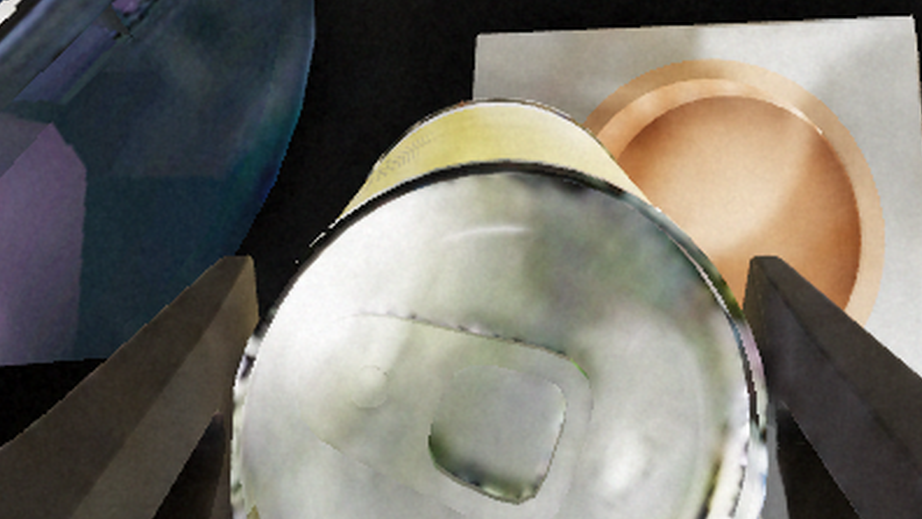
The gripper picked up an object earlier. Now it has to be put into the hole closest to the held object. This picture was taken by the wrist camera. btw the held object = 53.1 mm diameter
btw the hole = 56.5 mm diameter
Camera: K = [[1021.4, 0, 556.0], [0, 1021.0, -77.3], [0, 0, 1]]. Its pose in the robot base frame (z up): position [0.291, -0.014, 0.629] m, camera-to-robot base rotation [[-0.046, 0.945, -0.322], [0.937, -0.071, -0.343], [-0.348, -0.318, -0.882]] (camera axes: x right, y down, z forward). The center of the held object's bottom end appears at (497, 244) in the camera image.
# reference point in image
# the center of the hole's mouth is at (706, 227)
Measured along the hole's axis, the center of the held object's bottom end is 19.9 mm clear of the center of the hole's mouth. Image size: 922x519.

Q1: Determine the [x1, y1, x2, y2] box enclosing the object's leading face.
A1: [351, 98, 640, 394]
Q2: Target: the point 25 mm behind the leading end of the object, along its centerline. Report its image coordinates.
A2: (498, 278)
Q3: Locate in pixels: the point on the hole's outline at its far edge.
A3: (568, 206)
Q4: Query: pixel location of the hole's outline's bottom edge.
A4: (690, 387)
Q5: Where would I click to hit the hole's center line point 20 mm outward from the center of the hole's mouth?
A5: (681, 220)
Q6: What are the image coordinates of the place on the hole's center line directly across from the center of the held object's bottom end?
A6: (681, 220)
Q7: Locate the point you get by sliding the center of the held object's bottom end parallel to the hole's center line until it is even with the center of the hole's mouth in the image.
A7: (536, 248)
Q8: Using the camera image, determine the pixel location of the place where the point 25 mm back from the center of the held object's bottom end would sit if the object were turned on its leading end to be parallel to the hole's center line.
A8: (435, 237)
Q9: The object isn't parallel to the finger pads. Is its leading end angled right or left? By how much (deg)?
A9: 0°
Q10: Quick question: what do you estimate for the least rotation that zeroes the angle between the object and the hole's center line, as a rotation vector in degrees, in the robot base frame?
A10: [24, -14, 0]
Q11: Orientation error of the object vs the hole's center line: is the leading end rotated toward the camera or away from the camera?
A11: Away
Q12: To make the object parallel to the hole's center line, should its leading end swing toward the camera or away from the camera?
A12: Toward
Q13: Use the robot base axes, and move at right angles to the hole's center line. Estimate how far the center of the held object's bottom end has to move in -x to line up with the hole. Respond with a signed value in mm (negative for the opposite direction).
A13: 5.1
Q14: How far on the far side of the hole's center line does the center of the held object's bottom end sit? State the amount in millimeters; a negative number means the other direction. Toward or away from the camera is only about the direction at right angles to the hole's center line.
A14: 33.7
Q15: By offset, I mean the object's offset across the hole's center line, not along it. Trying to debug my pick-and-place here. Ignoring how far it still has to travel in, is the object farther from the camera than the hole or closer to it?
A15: Farther
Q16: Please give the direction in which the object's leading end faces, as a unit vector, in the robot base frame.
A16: [-0.23, -0.41, -0.88]
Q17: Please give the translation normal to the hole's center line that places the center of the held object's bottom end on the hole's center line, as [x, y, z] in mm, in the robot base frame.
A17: [-5.1, 34.5, 0.0]
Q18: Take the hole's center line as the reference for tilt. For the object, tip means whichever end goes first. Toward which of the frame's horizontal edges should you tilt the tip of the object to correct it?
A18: Toward the bottom edge
